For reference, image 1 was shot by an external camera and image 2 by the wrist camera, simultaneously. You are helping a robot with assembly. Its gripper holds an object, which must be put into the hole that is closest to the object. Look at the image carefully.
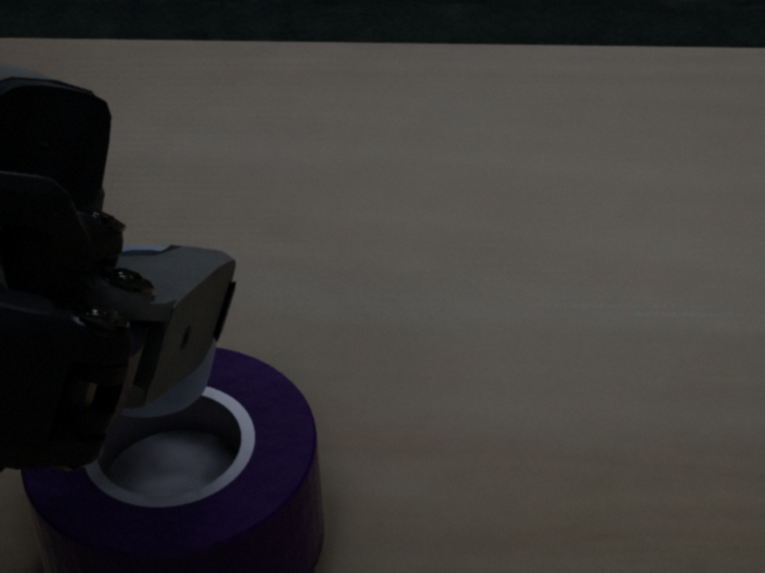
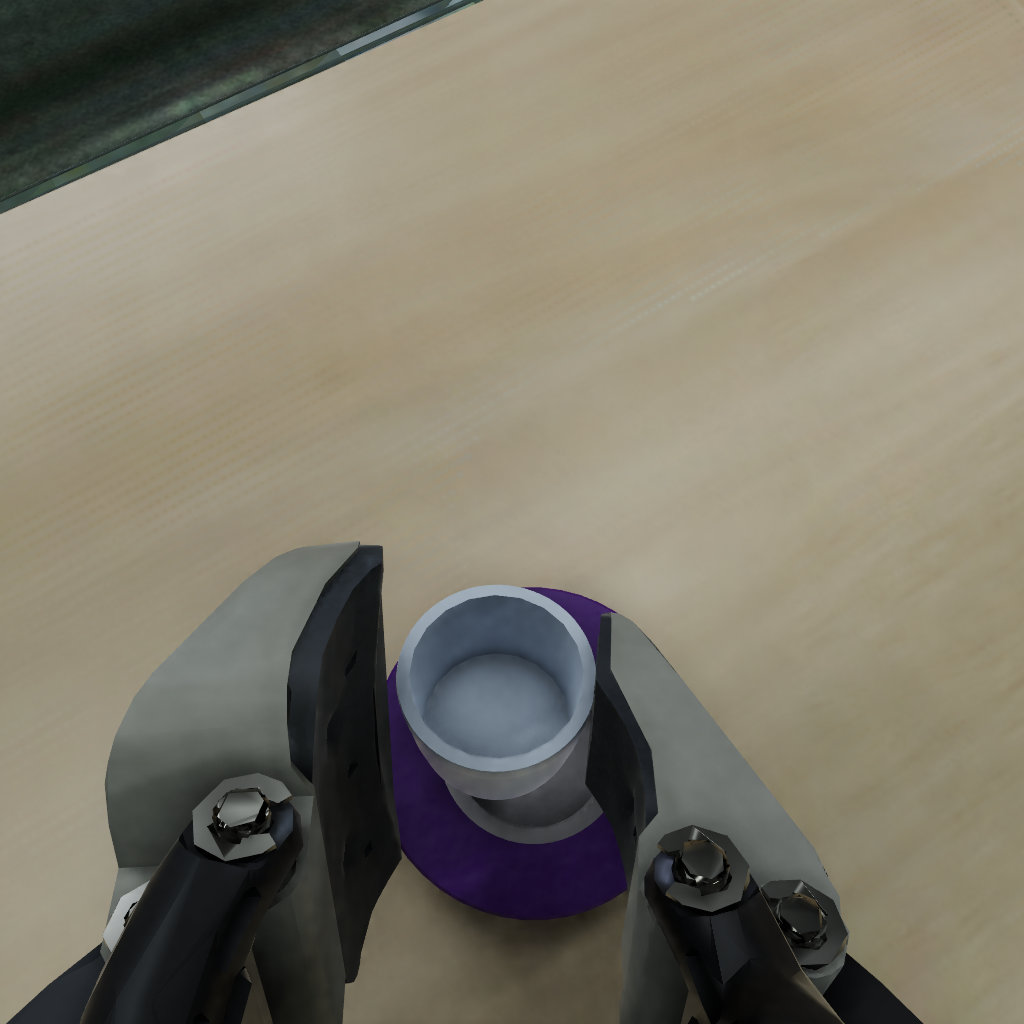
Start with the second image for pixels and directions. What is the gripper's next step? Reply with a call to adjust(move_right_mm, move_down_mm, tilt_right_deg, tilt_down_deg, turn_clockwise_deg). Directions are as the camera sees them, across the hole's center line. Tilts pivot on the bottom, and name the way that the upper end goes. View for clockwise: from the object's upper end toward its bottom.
adjust(6.5, 1.6, 0, 13, 0)
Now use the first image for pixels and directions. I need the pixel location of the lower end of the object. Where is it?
(142, 383)
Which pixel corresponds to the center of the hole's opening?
(168, 442)
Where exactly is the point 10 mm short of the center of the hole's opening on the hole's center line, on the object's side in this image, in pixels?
(162, 406)
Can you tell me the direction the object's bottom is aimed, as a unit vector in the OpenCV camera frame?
[-0.10, 0.86, 0.50]
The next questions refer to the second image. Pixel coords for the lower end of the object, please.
(496, 726)
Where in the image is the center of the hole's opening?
(532, 742)
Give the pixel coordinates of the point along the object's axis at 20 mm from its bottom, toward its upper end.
(496, 679)
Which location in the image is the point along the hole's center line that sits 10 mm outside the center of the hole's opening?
(535, 737)
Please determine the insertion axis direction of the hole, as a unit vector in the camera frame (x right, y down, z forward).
[-0.01, 0.34, 0.94]
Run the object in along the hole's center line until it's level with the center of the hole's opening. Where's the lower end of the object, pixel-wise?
(496, 733)
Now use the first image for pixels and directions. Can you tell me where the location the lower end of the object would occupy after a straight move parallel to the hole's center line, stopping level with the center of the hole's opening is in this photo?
(149, 424)
